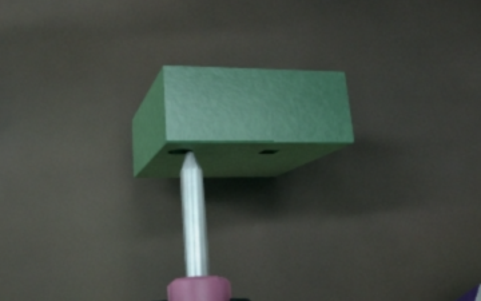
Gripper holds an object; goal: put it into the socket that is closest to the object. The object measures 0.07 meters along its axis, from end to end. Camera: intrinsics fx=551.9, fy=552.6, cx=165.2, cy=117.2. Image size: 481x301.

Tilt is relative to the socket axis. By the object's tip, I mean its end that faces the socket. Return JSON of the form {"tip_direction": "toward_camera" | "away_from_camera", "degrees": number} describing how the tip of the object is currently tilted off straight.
{"tip_direction": "away_from_camera", "degrees": 10}

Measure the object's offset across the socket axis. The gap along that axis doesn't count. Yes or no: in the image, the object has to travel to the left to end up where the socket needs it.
Yes
